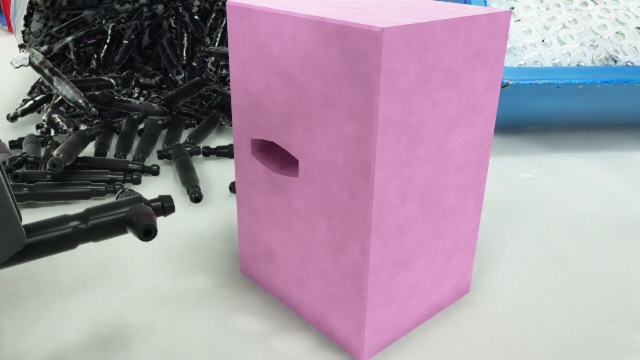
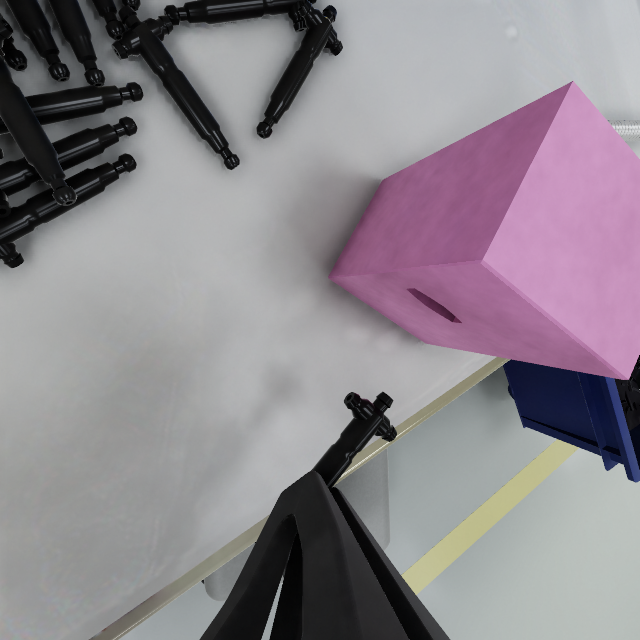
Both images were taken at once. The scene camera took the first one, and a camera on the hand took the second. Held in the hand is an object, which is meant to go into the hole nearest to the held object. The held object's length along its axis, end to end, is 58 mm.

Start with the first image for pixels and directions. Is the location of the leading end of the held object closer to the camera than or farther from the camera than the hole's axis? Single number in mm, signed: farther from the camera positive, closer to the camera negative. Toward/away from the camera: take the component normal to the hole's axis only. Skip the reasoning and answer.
-0.3

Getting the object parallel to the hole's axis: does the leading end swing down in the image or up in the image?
up

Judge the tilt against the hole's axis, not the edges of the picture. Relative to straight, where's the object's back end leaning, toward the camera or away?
It's leaning away from the camera.

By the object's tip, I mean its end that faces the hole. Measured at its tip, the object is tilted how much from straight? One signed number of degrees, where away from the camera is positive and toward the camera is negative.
-11°
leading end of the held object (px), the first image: x=172, y=203
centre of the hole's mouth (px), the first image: x=273, y=157
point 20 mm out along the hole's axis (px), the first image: x=212, y=175
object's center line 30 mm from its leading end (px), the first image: x=38, y=239
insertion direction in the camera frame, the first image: [0.75, -0.26, 0.61]
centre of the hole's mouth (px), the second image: x=434, y=306
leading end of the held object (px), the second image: x=387, y=396
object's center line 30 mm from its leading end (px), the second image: x=328, y=470
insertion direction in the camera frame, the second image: [0.48, -0.87, 0.13]
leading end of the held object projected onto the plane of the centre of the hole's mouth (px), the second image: x=432, y=308
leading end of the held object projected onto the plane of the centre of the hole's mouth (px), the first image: x=278, y=169
